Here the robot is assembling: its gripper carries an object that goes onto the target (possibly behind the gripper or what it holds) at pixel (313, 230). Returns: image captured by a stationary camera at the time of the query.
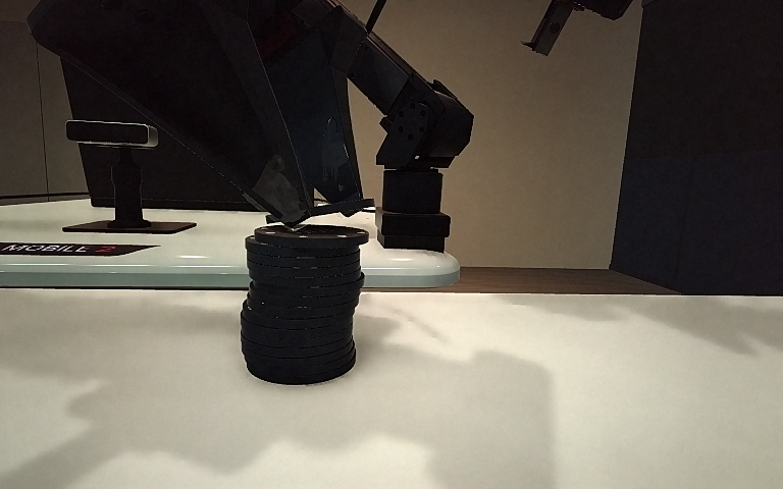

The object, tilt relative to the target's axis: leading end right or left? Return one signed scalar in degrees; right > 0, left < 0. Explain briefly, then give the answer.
Leading end at [322, 215]
10 mm back along its center line: [317, 187]
If it were straight, that would be at [322, 186]
The difference has a component of 5.6 px left
At about 2.87 px/mm, that's 5.6 / 2.87 = 2.0 mm
Its upper end leans asin(2.0 / 10) = 12° that way, so its leading end points right
Answer: 12
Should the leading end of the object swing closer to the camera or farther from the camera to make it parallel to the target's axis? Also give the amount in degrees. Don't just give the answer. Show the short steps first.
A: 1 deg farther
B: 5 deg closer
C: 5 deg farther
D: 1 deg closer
If it were straight, the object would be seen about 85° from end-on
It's seen about 90° from end-on
Its upper end leans 90 - 85 = 5° farther from the camera, so its leading end points closer to the camera
Answer: C
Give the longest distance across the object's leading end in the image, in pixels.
110 px
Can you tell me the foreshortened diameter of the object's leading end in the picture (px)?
0 px
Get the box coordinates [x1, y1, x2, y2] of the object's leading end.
[266, 206, 375, 224]
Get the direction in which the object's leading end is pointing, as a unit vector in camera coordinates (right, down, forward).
[0.16, 0.98, 0.10]
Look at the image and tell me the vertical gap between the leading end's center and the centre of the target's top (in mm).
4.9 mm
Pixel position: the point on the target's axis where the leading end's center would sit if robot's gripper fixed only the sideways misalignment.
[313, 216]
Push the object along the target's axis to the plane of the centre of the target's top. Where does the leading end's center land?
[321, 228]
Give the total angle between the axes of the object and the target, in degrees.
12 deg
